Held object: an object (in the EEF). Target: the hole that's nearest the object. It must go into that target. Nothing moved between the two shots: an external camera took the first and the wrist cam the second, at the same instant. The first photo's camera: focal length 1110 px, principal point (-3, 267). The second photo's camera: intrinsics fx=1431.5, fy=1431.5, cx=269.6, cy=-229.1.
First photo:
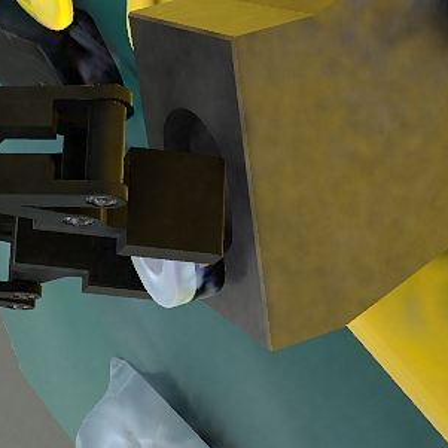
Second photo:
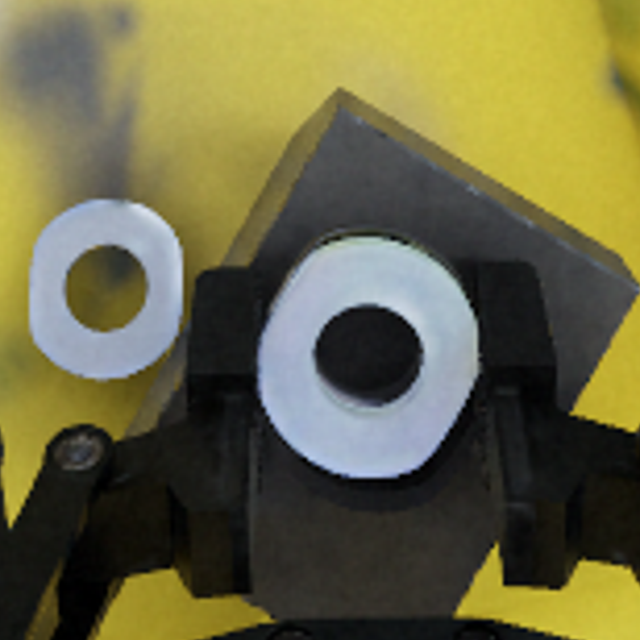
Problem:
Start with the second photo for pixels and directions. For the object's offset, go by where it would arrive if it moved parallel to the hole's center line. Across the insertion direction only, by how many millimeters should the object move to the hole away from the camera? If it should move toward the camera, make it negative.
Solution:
+8.5 mm

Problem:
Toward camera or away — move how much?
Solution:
8.5 mm away from the camera.
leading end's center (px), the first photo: (194, 226)
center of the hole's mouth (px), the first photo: (196, 182)
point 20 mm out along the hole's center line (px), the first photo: (103, 210)
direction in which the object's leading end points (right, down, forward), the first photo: [0.94, -0.28, 0.19]
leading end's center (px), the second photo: (366, 333)
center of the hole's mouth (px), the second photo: (376, 390)
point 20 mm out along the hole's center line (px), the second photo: (380, 456)
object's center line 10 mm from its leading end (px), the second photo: (368, 362)
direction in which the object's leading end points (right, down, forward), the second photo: [0.04, 0.05, 1.00]
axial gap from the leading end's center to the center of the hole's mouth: 4.1 mm
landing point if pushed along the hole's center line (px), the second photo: (365, 322)
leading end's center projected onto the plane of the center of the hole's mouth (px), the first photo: (213, 221)
